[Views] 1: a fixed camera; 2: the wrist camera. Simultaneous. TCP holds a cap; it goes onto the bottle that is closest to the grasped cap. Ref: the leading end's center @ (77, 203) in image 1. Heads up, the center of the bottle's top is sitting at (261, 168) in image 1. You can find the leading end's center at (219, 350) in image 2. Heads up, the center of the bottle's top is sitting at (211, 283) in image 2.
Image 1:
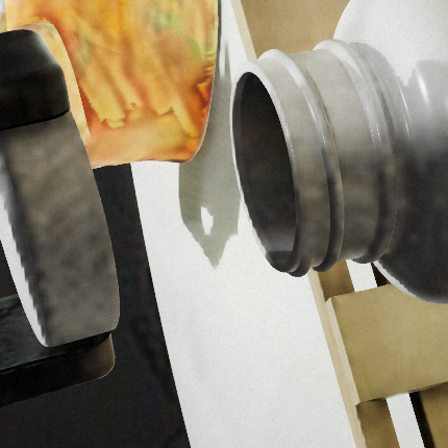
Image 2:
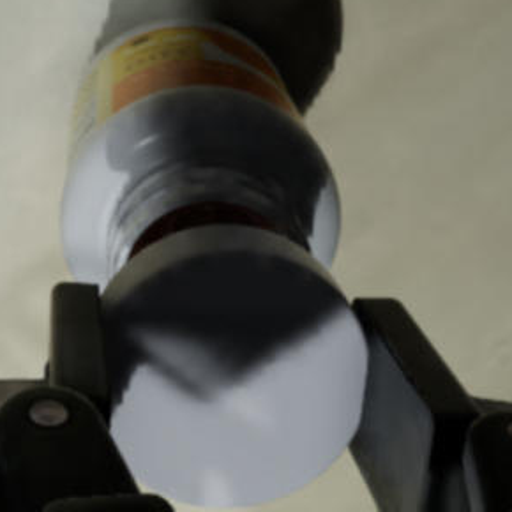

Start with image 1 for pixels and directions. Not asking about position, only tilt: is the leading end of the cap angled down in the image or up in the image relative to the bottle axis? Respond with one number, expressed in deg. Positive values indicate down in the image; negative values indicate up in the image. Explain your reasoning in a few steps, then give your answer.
Leading end at (77, 203)
10 mm back along its center line: (15, 219)
If it were straight, that would be at (13, 215)
The difference has a component of 4.5 px down in the image
At about 6.58 px/mm, that's 4.5 / 6.58 = 0.7 mm
Its back end leans asin(0.7 / 10) = 4° that way, so its leading end points up in the image
Final answer: -4

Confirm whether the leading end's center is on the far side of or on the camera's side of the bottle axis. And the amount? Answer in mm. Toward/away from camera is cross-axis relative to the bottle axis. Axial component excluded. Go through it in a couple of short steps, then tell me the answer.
Image 1: leading end at (77, 203), bottle at (261, 168)
Image 2: leading end at (219, 350), bottle at (211, 283)
Let g be the gap along the axis, d the offset away from image 1's camera, and s the offset downward in image 1
s ≈ 0.0 mm
In image 1 it looks 28.9 mm out along the axis: 0.96 g + 0.28 d = 28.9
In image 2 it looks 10.0 mm out along the axis: 0.44 g + 0.88 d - 0.16 s = 10.0
Solving: g = 31.4 mm, d = -4.3 mm
Final answer: Camera's side, 4.3 mm

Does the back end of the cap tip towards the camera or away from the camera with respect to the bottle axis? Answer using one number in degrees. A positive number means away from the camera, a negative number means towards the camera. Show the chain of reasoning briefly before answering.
If it were straight, the cap would be seen about 83° from end-on
It's seen about 81° from end-on
Its back end leans 83 - 81 = 2° towards the camera, so its leading end points away from the camera
Final answer: -2
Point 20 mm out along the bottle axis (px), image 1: (143, 191)
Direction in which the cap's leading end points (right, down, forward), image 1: [0.93, -0.27, 0.26]
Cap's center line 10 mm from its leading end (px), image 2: (229, 381)
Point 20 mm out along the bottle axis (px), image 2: (222, 338)
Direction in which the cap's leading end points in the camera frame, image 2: [-0.02, -0.25, 0.97]
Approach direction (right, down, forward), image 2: [0.03, -0.31, 0.95]
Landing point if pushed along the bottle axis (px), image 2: (202, 264)
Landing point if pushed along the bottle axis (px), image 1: (268, 167)

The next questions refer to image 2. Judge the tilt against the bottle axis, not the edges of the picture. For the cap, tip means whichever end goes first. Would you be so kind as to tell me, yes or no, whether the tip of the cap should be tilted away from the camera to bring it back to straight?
No
